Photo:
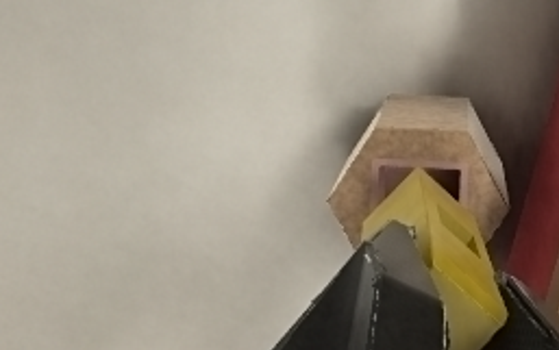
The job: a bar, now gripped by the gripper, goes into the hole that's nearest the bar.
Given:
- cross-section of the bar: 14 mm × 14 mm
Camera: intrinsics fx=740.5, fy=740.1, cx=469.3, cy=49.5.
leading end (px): (418,220)
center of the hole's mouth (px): (418,206)
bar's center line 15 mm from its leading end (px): (423,254)
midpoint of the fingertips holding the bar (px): (447,262)
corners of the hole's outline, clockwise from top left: (379,165), (461,169), (457,247), (376,243)
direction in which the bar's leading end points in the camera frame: [-0.12, -0.12, 0.99]
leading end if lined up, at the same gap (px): (416,219)
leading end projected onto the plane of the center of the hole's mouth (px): (420,207)
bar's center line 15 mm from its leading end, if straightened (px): (413,257)

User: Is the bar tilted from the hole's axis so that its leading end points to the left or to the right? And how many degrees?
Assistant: left, 6 degrees

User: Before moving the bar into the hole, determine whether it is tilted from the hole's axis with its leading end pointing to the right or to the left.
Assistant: left

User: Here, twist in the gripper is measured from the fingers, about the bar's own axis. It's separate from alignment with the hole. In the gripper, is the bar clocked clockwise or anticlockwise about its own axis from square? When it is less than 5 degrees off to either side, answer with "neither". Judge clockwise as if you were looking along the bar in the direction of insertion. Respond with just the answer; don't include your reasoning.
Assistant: clockwise

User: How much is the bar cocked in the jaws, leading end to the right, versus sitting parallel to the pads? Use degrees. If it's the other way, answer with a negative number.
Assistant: 3
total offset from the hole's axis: 0.000 m
